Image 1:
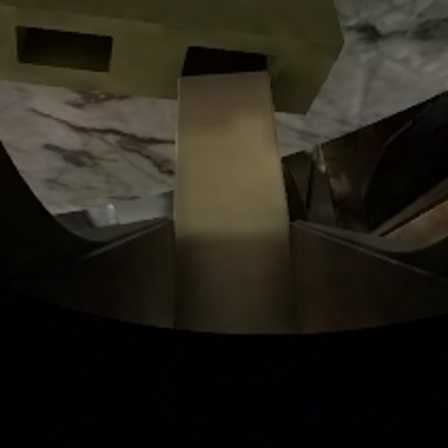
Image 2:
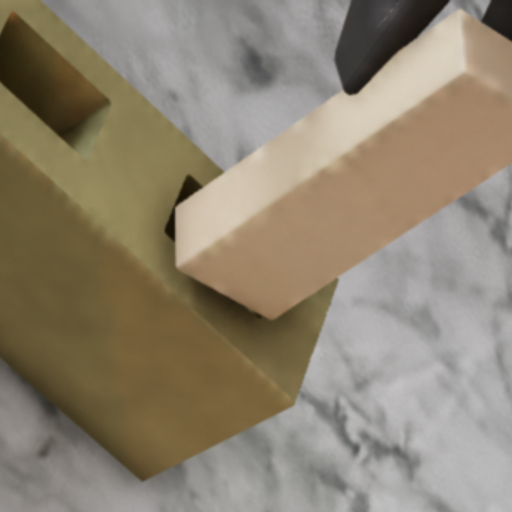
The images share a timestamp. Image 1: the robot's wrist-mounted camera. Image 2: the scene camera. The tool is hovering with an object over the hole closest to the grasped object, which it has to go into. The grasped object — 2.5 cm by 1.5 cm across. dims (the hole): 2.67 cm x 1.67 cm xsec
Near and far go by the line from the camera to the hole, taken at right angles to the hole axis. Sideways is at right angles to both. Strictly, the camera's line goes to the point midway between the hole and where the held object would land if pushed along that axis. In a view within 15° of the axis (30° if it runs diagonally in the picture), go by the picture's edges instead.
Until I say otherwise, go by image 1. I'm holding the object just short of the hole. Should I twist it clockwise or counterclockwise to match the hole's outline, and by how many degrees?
Clockwise, 17 degrees.
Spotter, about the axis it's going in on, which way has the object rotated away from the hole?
Counterclockwise
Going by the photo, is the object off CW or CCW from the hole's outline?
It's off 17° CCW.
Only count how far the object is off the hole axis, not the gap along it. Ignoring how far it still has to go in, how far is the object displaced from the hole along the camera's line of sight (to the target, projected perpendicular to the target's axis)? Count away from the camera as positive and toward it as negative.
+6.4 mm
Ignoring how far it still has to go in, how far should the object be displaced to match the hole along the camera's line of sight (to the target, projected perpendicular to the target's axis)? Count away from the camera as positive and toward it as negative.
-6.4 mm
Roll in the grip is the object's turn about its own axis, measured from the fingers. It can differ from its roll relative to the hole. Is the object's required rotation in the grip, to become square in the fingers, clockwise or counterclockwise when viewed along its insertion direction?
Clockwise
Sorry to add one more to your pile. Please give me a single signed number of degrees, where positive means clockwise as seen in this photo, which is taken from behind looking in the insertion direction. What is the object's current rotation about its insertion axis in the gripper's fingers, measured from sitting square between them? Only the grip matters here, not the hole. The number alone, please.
-5
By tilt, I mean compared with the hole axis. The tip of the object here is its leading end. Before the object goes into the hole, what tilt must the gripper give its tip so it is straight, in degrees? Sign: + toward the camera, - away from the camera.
+6°
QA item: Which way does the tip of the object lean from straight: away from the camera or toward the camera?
The tip leans 6° away from the camera.
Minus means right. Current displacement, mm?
1.9 mm
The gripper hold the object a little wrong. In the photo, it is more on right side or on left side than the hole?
Left side
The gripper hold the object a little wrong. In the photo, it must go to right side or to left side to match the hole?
Right side
